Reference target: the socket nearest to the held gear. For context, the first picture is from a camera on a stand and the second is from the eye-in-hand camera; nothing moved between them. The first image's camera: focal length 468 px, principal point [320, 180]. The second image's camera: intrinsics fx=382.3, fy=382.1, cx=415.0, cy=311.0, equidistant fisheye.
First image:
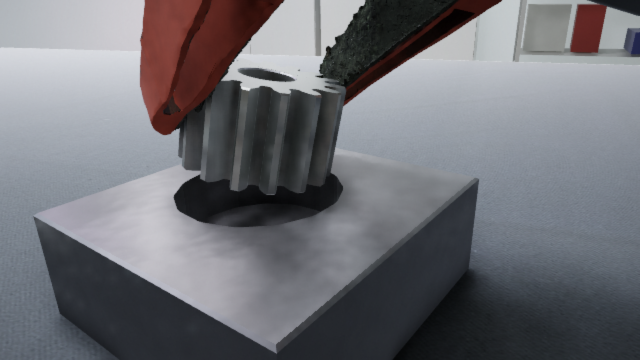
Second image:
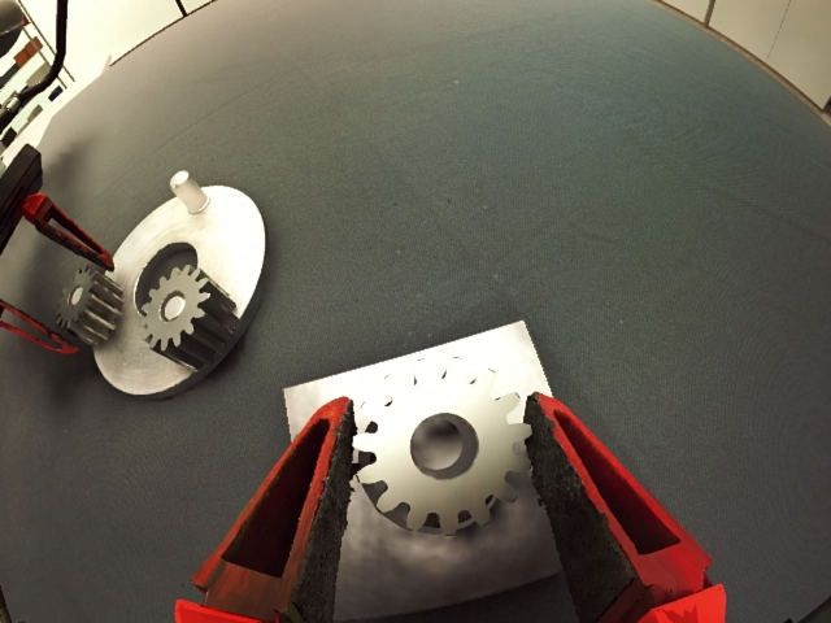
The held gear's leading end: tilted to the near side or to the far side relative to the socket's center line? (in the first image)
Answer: far side

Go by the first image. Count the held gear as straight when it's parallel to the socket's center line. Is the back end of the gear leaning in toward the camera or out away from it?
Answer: toward

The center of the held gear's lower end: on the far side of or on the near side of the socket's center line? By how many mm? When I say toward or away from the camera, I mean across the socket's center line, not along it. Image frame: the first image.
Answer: far side, 5 mm

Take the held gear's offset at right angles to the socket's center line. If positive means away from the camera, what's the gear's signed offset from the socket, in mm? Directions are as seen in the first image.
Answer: +5 mm

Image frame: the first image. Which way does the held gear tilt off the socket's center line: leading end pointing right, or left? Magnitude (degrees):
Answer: left, 11°

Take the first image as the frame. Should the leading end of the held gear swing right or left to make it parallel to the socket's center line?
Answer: right

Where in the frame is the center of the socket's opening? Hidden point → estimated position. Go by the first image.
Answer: [259, 188]

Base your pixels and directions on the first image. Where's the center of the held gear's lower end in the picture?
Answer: [256, 163]

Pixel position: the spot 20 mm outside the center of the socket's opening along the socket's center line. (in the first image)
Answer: [254, 118]

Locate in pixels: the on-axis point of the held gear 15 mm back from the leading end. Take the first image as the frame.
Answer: [262, 111]

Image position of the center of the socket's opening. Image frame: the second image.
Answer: [431, 460]

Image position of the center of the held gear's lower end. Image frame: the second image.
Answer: [436, 443]

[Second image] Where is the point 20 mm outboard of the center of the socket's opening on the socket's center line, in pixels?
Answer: [425, 456]

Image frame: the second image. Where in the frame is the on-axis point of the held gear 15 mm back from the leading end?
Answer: [441, 445]

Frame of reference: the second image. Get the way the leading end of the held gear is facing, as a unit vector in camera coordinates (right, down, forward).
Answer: [-0.02, 0.31, 0.95]

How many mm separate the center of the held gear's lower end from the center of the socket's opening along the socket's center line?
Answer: 6 mm

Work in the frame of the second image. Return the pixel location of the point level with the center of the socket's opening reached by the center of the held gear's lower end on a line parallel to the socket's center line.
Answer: [438, 445]

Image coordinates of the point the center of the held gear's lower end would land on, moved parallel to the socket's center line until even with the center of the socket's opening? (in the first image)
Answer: [257, 182]

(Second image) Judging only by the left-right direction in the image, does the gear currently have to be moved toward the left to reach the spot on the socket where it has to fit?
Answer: Yes

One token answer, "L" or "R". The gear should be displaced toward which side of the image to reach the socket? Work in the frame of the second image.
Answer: L

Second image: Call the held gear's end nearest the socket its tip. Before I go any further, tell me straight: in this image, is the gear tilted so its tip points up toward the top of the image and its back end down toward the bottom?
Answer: Yes

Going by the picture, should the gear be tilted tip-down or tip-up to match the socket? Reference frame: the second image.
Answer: tip-down
